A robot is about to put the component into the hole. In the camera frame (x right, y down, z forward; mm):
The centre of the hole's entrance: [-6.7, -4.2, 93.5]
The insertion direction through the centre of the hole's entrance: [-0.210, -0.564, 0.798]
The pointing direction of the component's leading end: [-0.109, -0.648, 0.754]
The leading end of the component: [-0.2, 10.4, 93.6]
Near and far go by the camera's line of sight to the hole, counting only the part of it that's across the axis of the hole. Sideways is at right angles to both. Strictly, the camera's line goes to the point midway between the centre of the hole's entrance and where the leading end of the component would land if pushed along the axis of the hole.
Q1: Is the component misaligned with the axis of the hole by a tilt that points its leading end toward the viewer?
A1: yes
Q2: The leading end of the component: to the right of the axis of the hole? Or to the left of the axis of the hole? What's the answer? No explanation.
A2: right
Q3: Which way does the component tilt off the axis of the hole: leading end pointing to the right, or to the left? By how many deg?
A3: right, 7 degrees
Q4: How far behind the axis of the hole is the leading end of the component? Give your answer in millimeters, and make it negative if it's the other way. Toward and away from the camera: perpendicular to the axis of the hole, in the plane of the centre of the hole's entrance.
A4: 12.7
